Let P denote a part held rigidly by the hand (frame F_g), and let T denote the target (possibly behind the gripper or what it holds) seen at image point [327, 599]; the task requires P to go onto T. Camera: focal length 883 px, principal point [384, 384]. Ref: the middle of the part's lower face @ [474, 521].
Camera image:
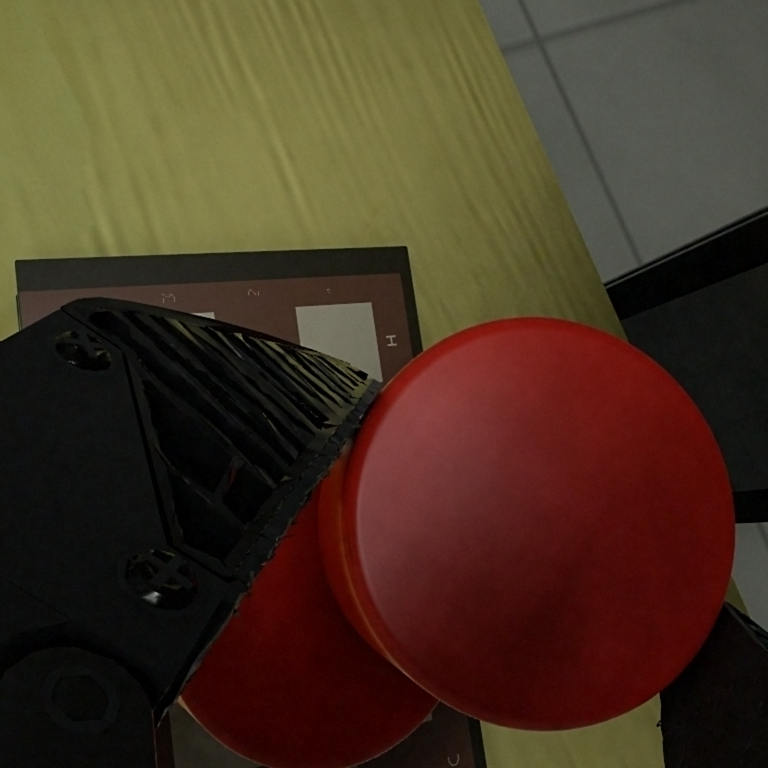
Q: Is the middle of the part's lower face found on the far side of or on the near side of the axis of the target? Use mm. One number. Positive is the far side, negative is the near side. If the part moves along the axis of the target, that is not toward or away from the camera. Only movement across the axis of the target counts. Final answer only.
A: +23.7
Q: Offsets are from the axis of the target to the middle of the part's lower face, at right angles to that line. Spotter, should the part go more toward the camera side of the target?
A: Yes
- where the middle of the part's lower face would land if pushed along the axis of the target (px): [457, 522]
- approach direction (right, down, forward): [-0.37, 0.17, 0.91]
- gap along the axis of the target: 6.6 mm
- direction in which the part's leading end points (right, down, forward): [-0.17, 0.17, 0.97]
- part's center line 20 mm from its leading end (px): [510, 518]
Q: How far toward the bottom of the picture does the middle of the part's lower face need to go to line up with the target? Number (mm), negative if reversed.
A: +13.3
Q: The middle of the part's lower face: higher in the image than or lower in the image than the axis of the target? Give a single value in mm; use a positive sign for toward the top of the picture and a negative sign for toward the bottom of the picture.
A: +13.3
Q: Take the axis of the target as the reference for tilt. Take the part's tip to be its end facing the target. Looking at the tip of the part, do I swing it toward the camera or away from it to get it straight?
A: Toward
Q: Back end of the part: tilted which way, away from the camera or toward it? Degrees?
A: Toward the camera, 12°
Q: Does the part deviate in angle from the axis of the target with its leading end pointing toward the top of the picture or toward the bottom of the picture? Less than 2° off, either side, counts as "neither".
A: neither
